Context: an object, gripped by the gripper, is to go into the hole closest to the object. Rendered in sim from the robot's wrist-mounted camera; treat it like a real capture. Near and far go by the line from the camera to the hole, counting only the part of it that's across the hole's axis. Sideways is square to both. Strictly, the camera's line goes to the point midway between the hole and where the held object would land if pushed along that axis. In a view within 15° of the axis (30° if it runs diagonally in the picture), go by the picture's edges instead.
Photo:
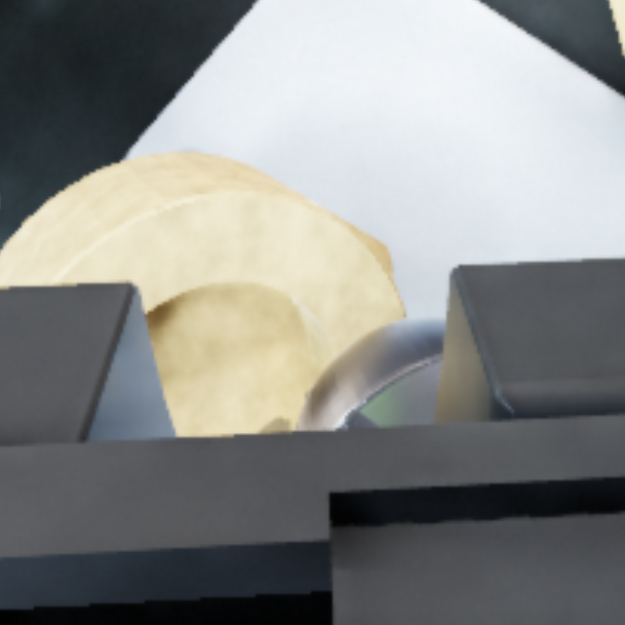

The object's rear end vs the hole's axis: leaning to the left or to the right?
left
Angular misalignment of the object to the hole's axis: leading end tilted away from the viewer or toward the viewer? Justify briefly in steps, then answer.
If it were straight, the object would be seen about 39° from end-on
It's seen about 46° from end-on
Its rear end leans 46 - 39 = 7° away from the viewer, so its leading end points toward the viewer
Final answer: toward
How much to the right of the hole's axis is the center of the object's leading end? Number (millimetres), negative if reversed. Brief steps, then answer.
Leading end at [384, 375], hole at [216, 424]
Gap along the axis ≈ 11.8 mm
Pushed straight in, it lands at [354, 349]
Its miss has a component of 153.3 px to the right
Scale that way ≈ 5.57 px/mm
Offset = 153.3 / 5.57 = 27.5 mm
Final answer: 27.5
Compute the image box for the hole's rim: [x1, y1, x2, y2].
[71, 281, 343, 569]
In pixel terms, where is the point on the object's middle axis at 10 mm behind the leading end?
[406, 414]
